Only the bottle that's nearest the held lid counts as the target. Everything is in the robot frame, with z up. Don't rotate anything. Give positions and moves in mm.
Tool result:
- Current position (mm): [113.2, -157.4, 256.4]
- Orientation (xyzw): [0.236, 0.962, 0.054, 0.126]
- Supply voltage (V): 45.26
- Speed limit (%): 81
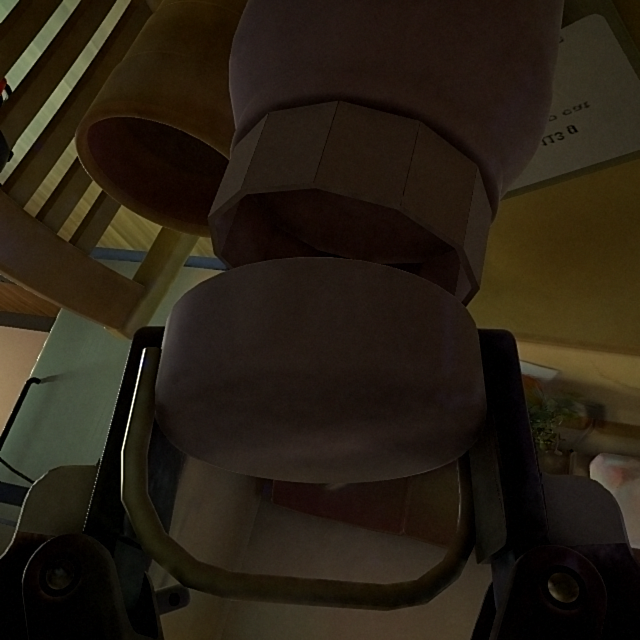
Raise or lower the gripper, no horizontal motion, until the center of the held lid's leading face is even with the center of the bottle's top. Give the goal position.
[113.2, -157.4, 242.7]
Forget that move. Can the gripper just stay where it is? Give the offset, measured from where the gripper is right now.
[0.0, 0.0, 0.0]
